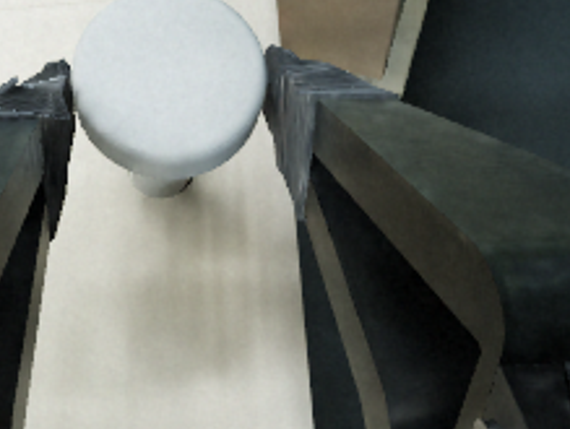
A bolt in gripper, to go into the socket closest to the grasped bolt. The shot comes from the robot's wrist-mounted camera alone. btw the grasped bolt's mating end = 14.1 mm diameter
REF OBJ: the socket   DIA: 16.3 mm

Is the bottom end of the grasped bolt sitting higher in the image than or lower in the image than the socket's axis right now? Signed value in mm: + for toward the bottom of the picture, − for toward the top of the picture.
2

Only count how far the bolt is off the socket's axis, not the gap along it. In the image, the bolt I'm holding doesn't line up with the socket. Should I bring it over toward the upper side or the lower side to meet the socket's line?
upper

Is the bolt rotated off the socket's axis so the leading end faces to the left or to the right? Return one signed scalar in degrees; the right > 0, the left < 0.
-11

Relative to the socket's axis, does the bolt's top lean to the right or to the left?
right

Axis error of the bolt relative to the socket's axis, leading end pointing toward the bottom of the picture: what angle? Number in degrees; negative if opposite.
4

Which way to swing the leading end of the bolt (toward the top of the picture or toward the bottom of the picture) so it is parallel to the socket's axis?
up

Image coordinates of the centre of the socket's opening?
(161, 163)

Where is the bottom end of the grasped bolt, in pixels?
(159, 170)

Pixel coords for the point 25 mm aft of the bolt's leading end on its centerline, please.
(163, 131)

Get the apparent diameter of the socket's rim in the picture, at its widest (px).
70

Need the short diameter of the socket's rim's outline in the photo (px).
67

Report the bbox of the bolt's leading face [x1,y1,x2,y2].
[130, 142, 189, 199]

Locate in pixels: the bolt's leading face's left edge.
(129, 169)

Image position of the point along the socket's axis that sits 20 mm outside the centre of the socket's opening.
(146, 139)

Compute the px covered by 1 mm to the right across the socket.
4.2

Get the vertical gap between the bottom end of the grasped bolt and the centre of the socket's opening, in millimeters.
3

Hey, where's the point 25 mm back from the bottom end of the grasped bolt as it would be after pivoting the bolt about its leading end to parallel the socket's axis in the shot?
(139, 139)

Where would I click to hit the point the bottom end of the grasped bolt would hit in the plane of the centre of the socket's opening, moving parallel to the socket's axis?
(162, 173)
